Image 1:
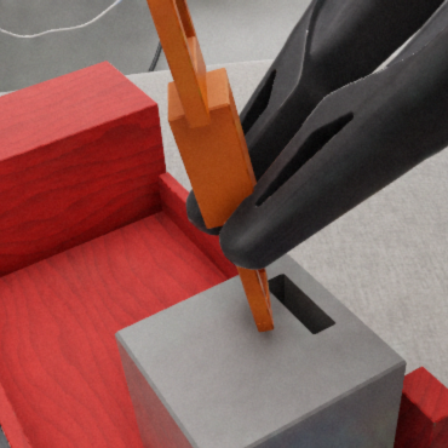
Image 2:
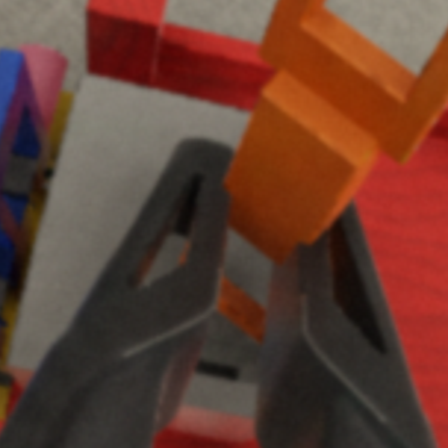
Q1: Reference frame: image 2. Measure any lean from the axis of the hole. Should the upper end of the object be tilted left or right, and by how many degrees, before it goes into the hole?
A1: Left, 3.0 degrees
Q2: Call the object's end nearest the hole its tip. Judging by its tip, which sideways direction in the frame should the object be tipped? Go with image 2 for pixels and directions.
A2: Right
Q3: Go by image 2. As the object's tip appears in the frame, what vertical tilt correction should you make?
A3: Tip tilted up
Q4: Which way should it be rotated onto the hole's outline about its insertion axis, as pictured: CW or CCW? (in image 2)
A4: CCW
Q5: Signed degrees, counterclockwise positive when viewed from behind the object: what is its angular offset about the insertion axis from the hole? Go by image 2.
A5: -28.8
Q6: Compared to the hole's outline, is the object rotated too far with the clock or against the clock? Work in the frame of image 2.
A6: with
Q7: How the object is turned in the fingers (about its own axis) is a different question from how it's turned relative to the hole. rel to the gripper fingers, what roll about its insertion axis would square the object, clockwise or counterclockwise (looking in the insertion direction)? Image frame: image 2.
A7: counterclockwise
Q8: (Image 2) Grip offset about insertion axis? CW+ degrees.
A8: +27.7°
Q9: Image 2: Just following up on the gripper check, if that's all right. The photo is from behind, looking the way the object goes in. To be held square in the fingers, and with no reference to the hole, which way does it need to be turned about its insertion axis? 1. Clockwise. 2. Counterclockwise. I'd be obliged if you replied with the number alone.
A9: 2
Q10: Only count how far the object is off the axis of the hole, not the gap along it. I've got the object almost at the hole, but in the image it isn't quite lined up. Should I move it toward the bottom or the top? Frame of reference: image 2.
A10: bottom
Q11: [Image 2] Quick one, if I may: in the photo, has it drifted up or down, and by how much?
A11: Up, 6 mm
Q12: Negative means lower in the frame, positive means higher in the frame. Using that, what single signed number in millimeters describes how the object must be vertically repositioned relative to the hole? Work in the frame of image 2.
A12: -6 mm
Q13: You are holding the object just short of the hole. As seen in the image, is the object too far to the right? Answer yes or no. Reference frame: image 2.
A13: Yes
